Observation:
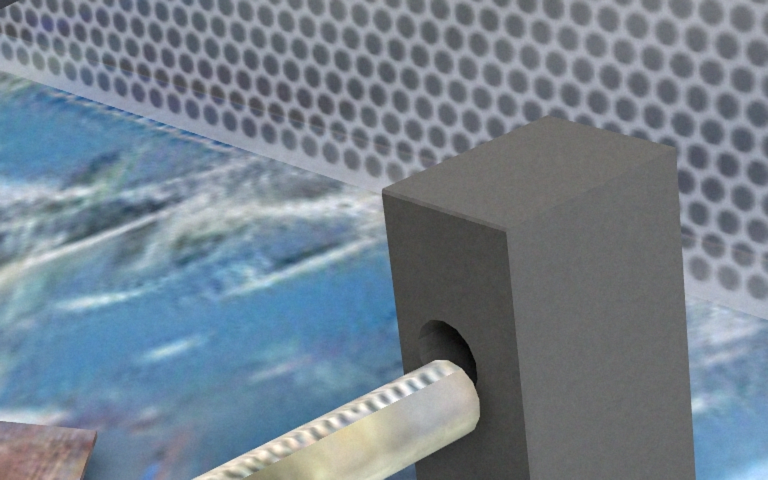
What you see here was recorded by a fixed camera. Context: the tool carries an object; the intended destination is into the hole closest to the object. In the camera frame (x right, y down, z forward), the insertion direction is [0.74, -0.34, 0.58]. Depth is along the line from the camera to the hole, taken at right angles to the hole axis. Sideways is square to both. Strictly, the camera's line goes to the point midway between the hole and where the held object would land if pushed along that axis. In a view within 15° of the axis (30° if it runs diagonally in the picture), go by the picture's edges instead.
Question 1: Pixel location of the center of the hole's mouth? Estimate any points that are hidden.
(447, 359)
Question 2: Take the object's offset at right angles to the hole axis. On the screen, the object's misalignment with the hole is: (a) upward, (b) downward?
(b) downward
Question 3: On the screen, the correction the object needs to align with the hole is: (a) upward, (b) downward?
(a) upward
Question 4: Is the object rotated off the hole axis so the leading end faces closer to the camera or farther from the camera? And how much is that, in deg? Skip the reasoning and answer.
9 degrees farther
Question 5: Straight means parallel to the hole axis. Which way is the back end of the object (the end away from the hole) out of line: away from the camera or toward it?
Toward it
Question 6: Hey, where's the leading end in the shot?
(450, 397)
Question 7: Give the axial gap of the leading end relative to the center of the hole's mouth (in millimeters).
2.3
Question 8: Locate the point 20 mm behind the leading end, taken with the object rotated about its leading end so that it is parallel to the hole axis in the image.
(385, 433)
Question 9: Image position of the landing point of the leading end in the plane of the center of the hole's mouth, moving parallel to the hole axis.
(457, 393)
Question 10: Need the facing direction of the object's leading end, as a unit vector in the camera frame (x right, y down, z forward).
[0.66, -0.27, 0.70]
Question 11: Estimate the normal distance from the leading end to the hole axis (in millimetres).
8.3
